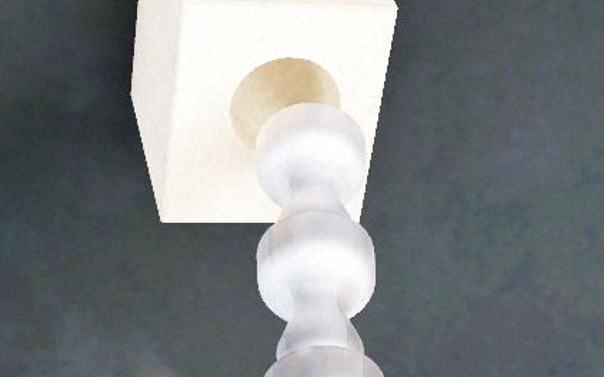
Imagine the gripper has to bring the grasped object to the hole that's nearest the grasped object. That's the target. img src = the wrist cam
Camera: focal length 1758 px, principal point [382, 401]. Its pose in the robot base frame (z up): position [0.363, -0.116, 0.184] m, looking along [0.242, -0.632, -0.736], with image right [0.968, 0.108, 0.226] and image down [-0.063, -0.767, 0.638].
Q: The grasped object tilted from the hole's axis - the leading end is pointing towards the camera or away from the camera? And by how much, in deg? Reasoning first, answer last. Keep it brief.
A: Leading end at [310, 144]
20 mm back along its center line: [317, 283]
If it were straight, that would be at [353, 260]
The difference has a component of 11.1 px away from the camera
At about 8.63 px/mm, that's 11.1 / 8.63 = 1.3 mm
Its back end leans asin(1.3 / 20) = 4° that way, so its leading end points towards the camera
=> towards, 4 deg
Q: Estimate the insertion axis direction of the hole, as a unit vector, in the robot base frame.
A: [0.00, 0.00, -1.00]
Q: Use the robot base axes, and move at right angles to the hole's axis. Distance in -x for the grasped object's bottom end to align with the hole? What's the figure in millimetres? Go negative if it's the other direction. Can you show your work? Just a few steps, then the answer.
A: Move right ≈ -1.1 mm, along [0.93, 0.37, 0.00]
Move away from the camera ≈ 1.3 mm, along [0.37, -0.93, 0.00]
x: -1.1 × 0.93 + 1.3 × 0.37 = -0.5 mm
=> +0.5
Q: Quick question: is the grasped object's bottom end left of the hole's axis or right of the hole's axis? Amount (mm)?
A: right, 1.1 mm
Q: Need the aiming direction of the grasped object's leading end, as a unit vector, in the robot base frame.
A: [0.15, 0.13, -0.98]
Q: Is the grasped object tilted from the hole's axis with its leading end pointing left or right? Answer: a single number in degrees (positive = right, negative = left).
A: +11
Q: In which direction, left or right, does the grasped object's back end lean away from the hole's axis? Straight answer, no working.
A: left
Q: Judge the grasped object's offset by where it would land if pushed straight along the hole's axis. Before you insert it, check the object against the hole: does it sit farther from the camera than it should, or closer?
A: Closer
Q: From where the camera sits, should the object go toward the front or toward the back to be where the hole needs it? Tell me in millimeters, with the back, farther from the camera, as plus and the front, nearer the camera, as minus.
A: +1.3 mm
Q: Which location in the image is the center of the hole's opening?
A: [285, 107]
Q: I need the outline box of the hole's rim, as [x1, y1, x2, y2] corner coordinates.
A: [230, 57, 340, 156]
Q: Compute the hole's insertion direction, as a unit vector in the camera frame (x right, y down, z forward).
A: [-0.23, -0.64, 0.74]
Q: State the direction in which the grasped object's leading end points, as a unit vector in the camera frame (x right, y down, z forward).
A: [-0.06, -0.73, 0.68]
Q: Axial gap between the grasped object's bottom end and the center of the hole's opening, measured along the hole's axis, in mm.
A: 9.9 mm
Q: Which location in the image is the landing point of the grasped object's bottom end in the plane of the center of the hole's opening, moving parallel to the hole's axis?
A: [291, 93]
